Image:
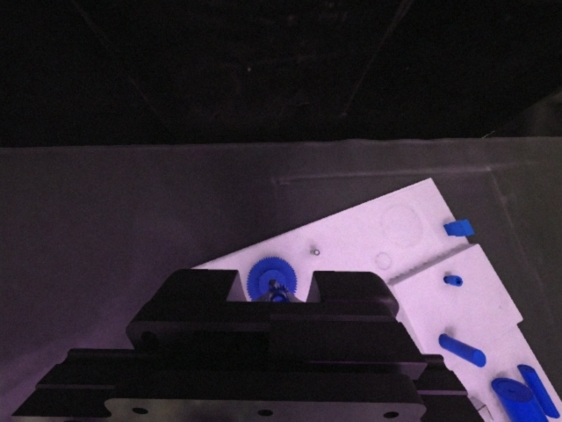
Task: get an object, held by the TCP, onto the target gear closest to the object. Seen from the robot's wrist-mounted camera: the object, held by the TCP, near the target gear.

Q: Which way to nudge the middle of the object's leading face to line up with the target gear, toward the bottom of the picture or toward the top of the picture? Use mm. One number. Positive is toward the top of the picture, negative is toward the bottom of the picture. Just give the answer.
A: 3.8

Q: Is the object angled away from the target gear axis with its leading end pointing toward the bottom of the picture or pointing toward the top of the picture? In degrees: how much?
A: 5° up
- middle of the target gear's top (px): (272, 284)
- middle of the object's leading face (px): (278, 294)
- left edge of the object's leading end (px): (266, 294)
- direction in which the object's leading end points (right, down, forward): [-0.02, 0.14, 0.99]

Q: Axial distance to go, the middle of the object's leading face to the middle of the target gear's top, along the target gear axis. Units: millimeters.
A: Can't tell exactly from nearly end-on: about 33 to 56 mm. A look from the side would settle it.
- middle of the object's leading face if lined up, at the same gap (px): (274, 290)
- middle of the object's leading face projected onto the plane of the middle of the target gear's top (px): (275, 287)
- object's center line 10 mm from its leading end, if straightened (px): (279, 297)
